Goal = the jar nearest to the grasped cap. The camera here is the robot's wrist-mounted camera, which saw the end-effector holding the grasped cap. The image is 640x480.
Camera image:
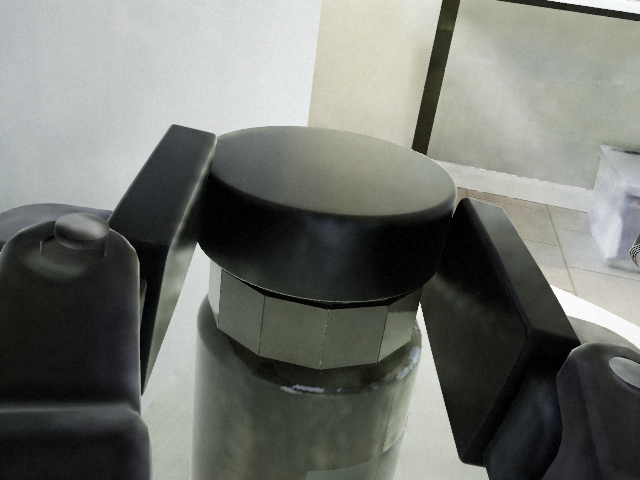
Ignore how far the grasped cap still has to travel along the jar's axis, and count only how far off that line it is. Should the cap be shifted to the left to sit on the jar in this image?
No
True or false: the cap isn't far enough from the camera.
False
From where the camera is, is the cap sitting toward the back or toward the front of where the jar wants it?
back
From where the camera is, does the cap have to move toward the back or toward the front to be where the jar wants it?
front
